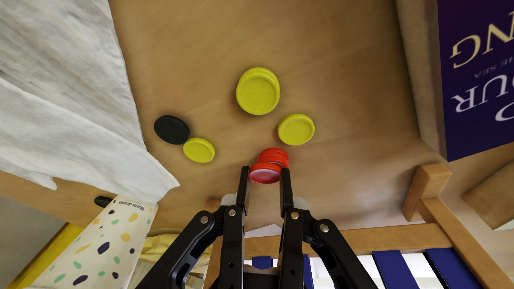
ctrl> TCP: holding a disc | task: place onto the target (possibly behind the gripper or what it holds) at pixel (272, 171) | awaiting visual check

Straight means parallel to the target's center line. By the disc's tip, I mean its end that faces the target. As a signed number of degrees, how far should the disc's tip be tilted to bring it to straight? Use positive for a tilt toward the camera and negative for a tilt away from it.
-10°
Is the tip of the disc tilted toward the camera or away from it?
toward
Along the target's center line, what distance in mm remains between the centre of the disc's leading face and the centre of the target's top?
6.7 mm
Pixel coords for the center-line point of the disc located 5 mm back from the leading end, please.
[264, 176]
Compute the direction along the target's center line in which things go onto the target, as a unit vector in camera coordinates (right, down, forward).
[0.06, -0.66, 0.75]
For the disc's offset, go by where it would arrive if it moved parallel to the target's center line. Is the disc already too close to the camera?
Yes
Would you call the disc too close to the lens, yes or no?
Yes
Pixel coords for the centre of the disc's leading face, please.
[265, 171]
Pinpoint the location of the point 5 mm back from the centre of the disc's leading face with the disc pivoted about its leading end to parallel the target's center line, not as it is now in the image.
[265, 175]
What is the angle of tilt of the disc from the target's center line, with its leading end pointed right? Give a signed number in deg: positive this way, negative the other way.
+1
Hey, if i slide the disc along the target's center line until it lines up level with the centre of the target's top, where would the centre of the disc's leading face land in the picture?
[265, 165]
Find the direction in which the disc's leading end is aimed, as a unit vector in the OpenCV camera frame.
[0.07, -0.78, 0.62]
